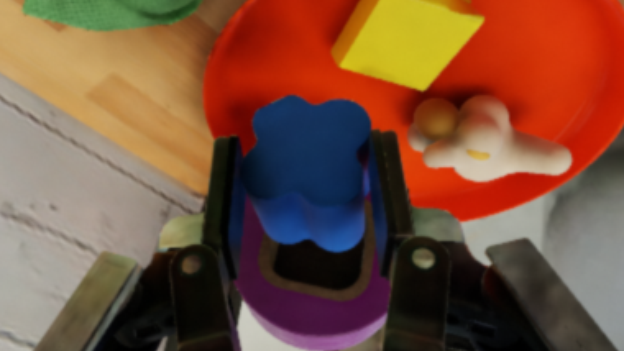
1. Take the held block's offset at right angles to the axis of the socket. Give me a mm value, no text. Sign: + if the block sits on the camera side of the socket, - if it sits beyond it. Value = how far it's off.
-3.6
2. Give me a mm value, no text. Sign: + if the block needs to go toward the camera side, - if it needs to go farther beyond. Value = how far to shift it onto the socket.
3.6
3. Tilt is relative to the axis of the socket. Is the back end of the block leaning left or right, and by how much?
Left, 4.5°
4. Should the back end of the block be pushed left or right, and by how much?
Right, 4.5°
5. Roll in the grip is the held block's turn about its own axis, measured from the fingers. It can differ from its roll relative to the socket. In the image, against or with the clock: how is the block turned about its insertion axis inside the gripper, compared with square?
with the clock
